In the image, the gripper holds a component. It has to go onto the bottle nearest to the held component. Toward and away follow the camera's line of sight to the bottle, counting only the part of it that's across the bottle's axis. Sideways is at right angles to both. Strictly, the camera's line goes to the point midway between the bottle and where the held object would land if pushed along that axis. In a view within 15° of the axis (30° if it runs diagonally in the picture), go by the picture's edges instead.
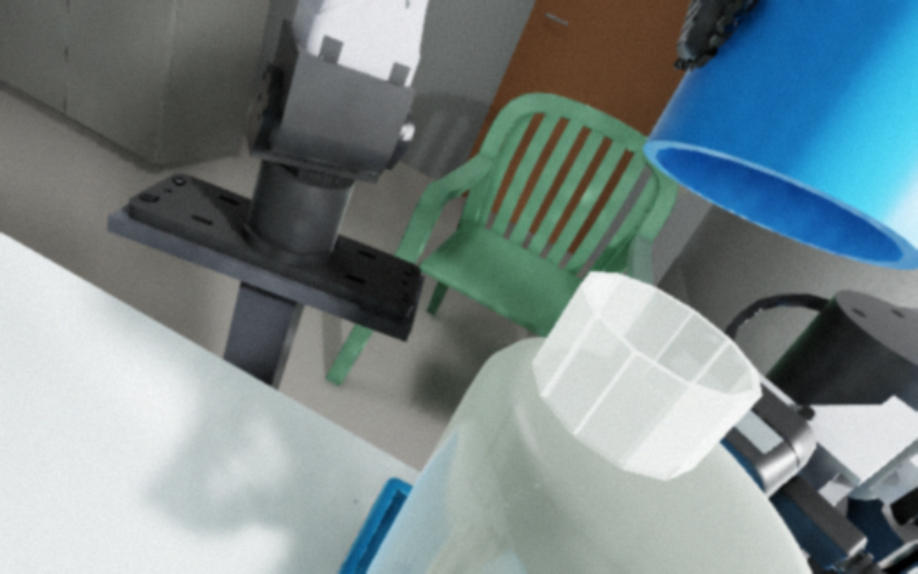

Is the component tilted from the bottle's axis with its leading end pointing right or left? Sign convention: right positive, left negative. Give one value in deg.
5

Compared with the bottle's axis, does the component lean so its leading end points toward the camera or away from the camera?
toward

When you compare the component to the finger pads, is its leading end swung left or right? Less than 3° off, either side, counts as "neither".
neither
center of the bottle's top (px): x=669, y=328
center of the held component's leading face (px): x=765, y=204
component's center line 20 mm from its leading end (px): x=850, y=72
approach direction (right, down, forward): [-0.39, 0.80, 0.47]
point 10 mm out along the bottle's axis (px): x=706, y=279
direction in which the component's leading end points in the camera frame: [-0.46, 0.87, 0.19]
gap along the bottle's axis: 23.6 mm
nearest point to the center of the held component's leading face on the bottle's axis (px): x=763, y=203
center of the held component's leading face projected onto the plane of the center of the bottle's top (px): x=670, y=329
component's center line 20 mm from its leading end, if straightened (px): x=871, y=65
